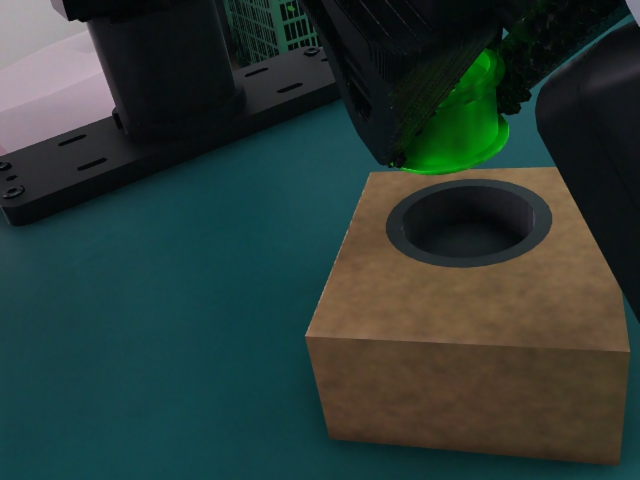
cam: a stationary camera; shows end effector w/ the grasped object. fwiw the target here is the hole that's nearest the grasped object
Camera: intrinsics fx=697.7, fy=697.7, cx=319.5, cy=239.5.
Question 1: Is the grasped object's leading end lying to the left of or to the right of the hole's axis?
Left
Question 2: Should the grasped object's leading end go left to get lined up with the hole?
No
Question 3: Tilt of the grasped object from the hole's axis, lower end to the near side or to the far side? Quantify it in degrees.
Far side, 6 degrees
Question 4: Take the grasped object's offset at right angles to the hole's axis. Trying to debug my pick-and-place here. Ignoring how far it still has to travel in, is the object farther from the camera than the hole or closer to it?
Farther
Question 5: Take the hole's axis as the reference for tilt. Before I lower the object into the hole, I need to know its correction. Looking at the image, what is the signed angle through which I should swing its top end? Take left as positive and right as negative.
-2°
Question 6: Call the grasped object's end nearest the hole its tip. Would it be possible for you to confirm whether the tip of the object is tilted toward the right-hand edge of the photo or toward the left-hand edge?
It is tilted toward the right-hand edge.
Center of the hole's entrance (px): (466, 219)
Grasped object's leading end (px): (443, 142)
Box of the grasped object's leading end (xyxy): [381, 110, 508, 179]
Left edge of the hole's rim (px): (400, 224)
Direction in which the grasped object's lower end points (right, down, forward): [0.22, 0.76, 0.61]
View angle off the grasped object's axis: 58 degrees
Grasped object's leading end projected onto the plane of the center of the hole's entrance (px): (448, 205)
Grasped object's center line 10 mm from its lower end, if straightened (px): (440, 108)
